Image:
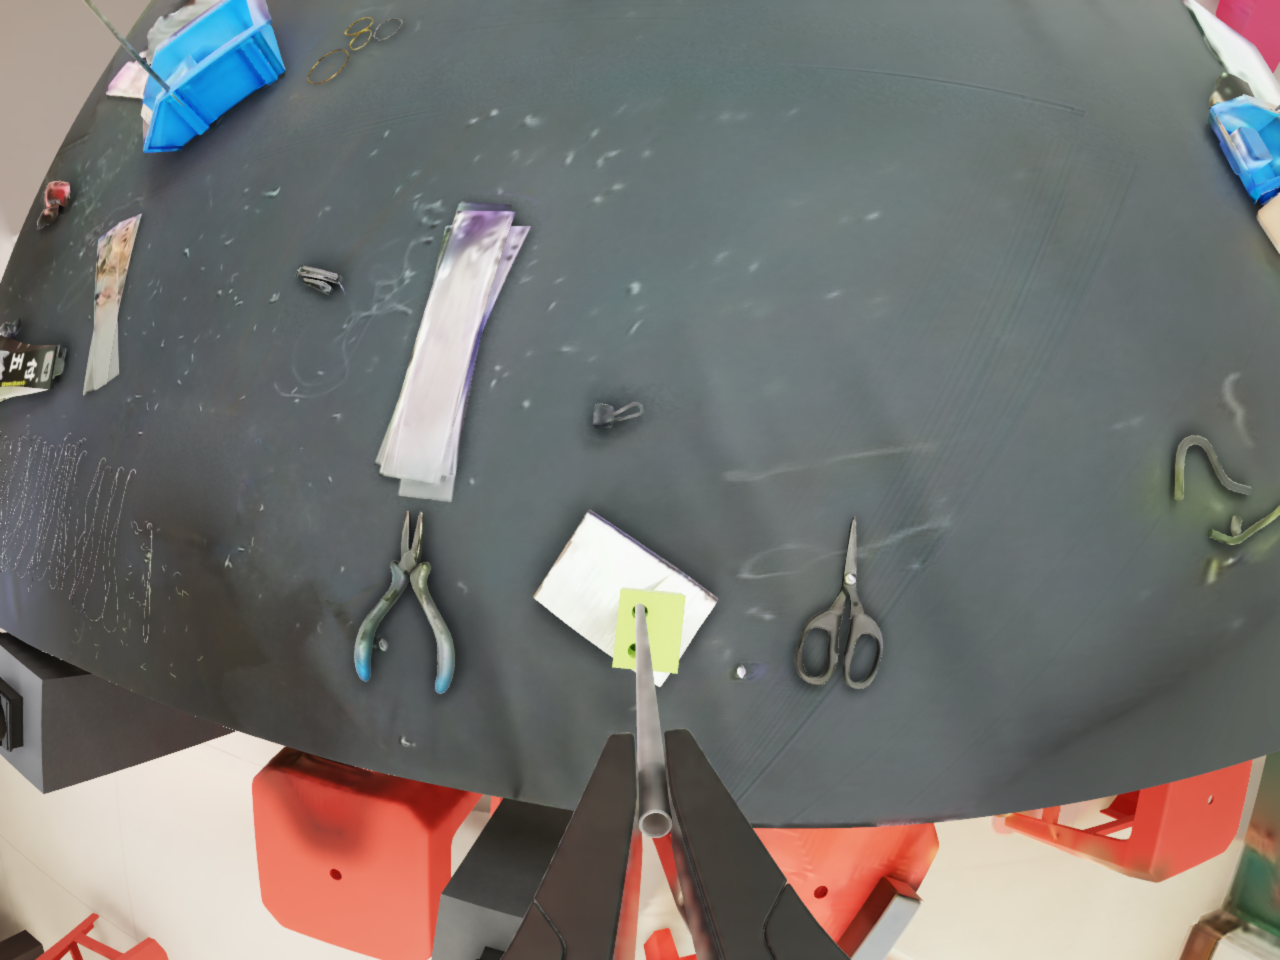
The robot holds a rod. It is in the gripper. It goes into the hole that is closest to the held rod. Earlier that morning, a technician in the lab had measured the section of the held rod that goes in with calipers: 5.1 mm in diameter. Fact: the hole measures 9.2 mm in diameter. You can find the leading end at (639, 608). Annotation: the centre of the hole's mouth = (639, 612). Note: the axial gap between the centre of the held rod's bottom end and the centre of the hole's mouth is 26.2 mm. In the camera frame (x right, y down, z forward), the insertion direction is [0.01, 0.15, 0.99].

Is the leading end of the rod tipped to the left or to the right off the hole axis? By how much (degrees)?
1.0 degrees left
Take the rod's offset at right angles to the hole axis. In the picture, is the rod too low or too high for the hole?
It's too high in the picture.
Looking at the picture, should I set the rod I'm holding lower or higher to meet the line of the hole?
lower
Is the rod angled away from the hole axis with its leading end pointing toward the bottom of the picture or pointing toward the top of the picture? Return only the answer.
up
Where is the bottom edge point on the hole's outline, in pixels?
(639, 620)
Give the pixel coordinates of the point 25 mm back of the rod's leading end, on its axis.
(640, 615)
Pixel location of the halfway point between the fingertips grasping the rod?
(645, 748)
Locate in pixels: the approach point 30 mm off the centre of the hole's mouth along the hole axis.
(639, 616)
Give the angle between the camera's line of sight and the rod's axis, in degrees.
8.1
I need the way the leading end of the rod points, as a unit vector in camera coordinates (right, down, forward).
[-0.01, 0.07, 1.00]
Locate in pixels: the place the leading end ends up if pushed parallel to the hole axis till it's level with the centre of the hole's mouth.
(640, 605)
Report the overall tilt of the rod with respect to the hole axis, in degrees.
4.6
